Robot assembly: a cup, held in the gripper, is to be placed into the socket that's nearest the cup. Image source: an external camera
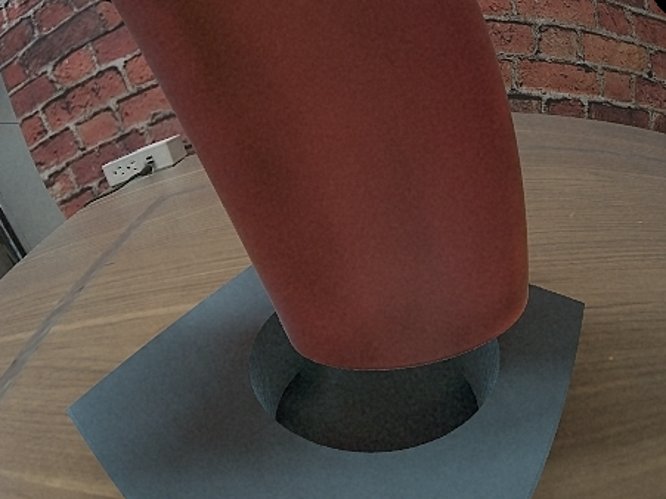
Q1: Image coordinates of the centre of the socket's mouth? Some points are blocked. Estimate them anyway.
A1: [373, 340]

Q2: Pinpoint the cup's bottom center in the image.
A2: [405, 301]

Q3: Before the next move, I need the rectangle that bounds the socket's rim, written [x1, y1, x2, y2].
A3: [249, 271, 499, 452]

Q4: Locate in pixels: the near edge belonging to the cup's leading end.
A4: [408, 370]

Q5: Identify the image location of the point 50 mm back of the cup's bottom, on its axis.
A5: [327, 60]

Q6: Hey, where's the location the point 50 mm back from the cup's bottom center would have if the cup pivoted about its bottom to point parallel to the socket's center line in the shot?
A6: [373, 39]

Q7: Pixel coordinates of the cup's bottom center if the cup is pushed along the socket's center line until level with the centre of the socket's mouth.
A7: [406, 336]

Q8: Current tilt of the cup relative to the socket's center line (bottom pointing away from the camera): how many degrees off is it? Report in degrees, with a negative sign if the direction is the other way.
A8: -14

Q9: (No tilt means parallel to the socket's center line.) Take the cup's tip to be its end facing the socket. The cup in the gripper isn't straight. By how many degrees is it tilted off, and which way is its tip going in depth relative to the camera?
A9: 14°, tip toward the camera
